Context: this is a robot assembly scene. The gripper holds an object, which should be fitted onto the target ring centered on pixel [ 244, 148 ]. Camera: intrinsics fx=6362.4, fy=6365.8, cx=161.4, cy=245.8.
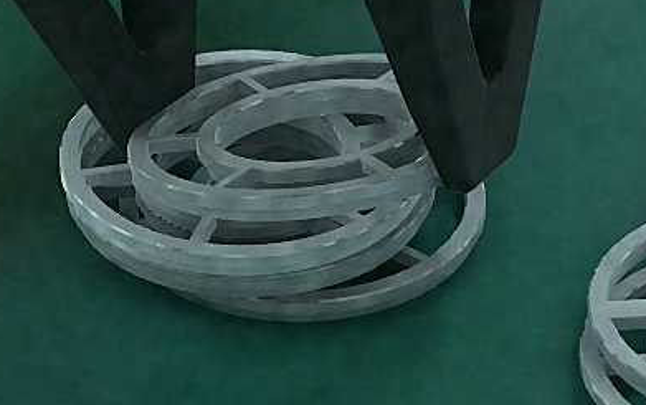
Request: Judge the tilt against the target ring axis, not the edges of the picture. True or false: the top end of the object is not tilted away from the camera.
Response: False
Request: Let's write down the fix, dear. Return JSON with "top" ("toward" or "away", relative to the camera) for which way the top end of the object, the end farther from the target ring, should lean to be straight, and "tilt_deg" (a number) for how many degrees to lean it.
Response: {"top": "toward", "tilt_deg": 12}
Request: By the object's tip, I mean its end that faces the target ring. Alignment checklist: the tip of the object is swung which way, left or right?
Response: right
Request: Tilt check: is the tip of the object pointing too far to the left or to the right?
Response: right
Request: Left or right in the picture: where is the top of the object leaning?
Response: Left
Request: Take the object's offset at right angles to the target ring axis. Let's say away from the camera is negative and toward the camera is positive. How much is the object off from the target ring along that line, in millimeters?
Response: +13.2 mm
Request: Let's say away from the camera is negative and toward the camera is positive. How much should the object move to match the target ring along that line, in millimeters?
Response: -13.2 mm
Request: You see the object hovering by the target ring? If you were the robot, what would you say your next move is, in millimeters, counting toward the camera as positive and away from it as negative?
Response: -13.2 mm
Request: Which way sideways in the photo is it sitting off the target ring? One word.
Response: right
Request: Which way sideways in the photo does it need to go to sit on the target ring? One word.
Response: left
